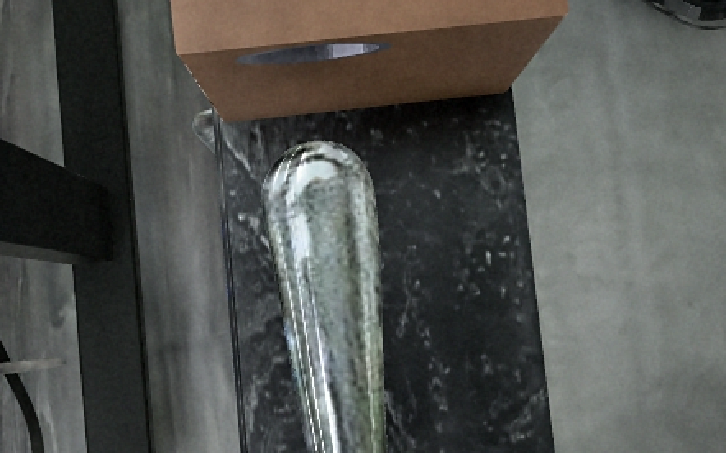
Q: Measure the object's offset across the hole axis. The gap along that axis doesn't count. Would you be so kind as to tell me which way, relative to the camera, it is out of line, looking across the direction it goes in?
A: Toward the camera
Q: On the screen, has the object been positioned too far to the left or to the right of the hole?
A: It has been positioned too far to the left.
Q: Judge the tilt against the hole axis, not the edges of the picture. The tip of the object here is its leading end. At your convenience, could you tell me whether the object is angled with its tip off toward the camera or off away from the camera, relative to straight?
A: Away
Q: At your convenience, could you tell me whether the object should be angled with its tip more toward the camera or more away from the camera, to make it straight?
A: Toward
